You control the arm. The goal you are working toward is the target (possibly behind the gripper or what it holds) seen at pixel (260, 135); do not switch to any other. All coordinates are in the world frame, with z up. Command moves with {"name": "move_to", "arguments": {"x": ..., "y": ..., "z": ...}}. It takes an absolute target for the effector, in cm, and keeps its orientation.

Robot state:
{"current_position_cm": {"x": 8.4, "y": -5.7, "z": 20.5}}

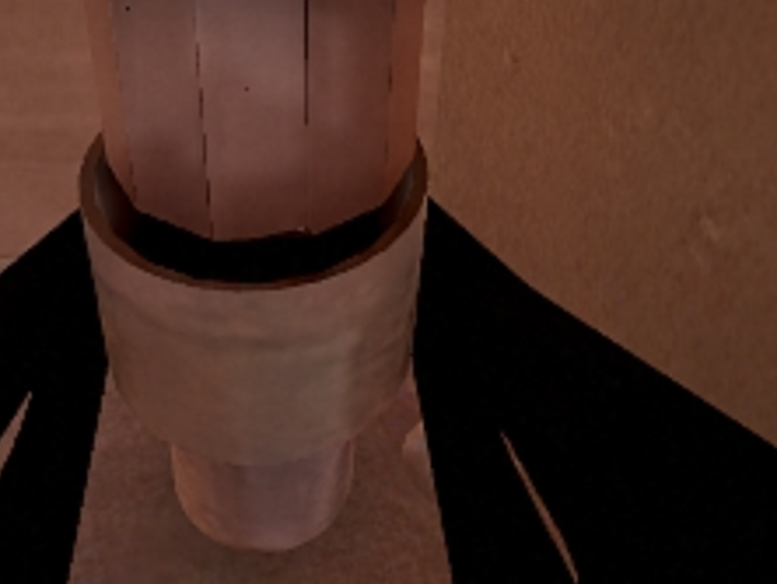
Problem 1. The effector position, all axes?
{"x": 8.4, "y": -5.7, "z": 20.5}
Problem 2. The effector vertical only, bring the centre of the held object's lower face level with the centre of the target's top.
{"name": "move_to", "arguments": {"x": 8.4, "y": -5.7, "z": 20.3}}
